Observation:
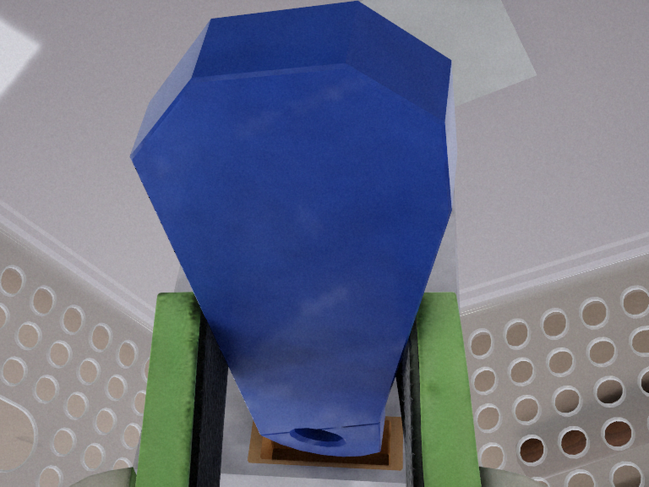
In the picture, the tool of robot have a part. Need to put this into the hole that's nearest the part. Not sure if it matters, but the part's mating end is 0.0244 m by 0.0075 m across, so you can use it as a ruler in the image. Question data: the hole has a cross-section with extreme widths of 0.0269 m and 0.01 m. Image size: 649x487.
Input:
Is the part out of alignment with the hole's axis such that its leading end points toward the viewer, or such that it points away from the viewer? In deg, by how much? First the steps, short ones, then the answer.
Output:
Leading end at (323, 436)
50 mm back along its center line: (313, 340)
If it were straight, that would be at (310, 298)
The difference has a component of 40.1 px toward the viewer
At about 5.47 px/mm, that's 40.1 / 5.47 = 7.3 mm
Its back end leans asin(7.3 / 50) = 8° that way, so its leading end points away from the viewer
Final answer: 8° away

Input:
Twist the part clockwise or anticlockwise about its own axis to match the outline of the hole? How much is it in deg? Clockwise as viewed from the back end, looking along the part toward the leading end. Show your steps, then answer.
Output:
Across its leading end, its midline runs from (297, 432) to (349, 440)
Matched to the hole, that would run from (296, 435) to (349, 438)
So it's rolled about 6° clockwise
Final answer: 6° anticlockwise

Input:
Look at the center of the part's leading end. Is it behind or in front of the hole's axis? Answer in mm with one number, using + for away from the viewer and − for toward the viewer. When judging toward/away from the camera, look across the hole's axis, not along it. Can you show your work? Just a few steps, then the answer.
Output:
Leading end at (323, 436), hole at (326, 439)
Gap along the axis ≈ 2.7 mm
Pushed straight in, it lands at (323, 442)
Its miss has a component of 2.8 px toward the viewer
Scale that way ≈ 4.48 px/mm
Offset = 2.8 / 4.48 = 0.6 mm
Final answer: -0.6

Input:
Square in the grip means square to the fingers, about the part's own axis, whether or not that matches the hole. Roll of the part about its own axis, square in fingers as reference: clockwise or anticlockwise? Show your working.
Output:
Across its leading end, its midline runs from (297, 432) to (349, 440)
Square in the fingers, that would run from (296, 437) to (349, 436)
So it's rolled about 10° clockwise
Final answer: clockwise

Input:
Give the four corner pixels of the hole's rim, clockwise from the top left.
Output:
(265, 414), (391, 420), (390, 465), (260, 458)

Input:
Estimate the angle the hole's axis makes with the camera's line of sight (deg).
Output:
25

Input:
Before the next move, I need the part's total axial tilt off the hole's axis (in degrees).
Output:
8
